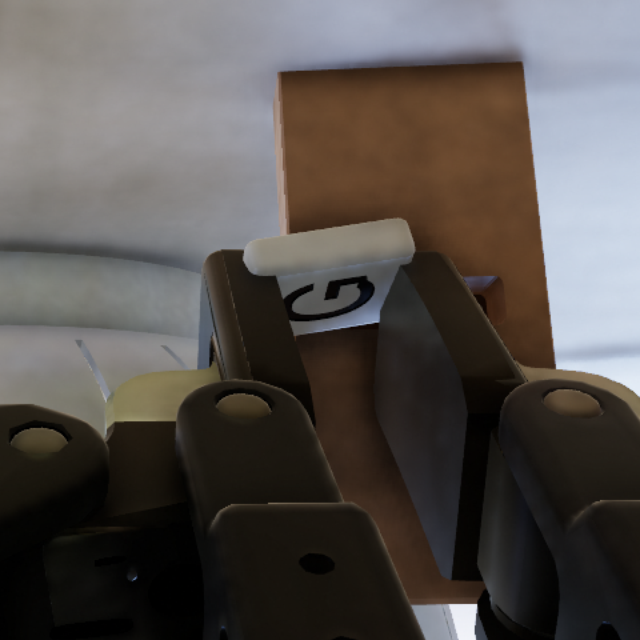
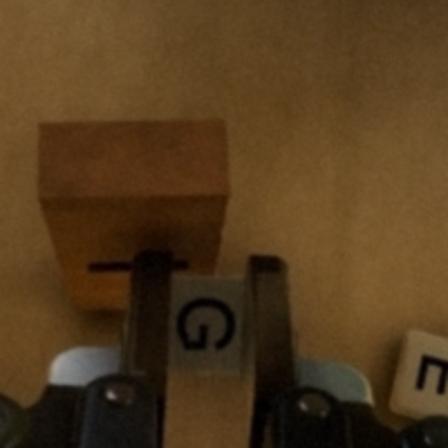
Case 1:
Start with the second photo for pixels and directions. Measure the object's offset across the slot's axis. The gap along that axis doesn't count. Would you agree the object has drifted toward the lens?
Yes
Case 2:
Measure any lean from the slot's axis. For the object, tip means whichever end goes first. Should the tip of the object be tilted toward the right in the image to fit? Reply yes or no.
no
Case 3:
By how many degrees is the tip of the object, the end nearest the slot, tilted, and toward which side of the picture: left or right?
4° to the right
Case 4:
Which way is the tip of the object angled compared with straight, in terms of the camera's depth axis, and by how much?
Toward the camera, 15°
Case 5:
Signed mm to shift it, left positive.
14.1 mm
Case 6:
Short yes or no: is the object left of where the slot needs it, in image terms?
No
